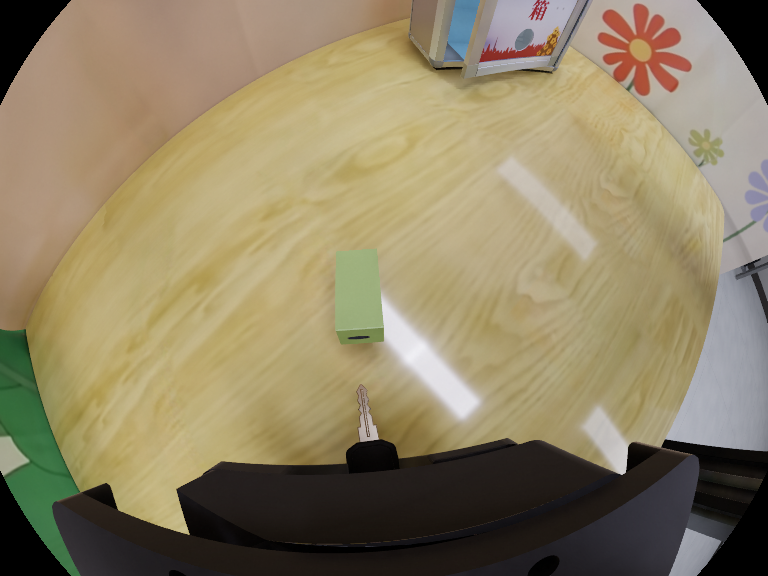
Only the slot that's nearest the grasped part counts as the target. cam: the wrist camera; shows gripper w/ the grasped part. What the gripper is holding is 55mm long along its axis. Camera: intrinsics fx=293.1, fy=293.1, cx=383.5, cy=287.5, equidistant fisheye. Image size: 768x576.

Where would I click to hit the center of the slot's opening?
(358, 337)
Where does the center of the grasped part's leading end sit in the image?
(360, 384)
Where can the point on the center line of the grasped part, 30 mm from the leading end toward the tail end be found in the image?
(371, 453)
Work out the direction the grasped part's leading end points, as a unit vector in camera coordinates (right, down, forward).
[-0.16, -0.85, 0.50]
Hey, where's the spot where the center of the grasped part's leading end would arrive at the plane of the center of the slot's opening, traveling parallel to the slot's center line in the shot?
(358, 335)
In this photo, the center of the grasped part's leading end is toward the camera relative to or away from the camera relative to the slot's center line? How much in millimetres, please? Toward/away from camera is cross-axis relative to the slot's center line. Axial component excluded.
Toward, 2.1 mm
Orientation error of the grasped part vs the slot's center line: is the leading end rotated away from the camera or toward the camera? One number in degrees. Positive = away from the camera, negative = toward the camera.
-1.6
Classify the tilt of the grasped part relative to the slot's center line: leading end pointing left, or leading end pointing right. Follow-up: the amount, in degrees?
Left, 4.5°
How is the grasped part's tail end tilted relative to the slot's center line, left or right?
Right
